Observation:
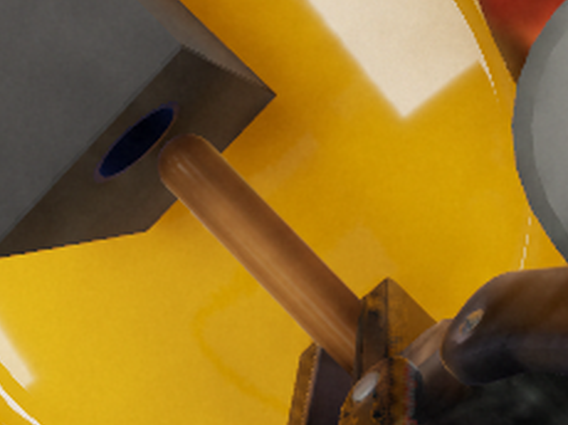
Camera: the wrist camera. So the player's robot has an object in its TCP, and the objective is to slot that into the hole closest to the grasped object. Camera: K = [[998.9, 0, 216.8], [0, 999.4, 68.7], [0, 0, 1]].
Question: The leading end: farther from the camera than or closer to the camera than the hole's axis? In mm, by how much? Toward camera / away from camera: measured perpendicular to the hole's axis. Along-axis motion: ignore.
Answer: Farther, 5.0 mm
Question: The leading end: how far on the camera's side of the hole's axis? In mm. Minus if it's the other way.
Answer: -5.0
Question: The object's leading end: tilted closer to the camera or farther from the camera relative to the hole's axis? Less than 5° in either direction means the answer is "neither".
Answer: Closer
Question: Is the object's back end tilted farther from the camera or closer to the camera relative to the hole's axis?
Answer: Farther
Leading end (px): (166, 142)
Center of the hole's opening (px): (137, 142)
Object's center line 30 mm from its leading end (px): (290, 271)
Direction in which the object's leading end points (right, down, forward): [-0.70, -0.71, 0.10]
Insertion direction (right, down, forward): [-0.70, -0.68, 0.23]
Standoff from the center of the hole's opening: 2.4 mm
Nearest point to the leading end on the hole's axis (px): (147, 152)
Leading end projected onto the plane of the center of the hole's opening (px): (157, 132)
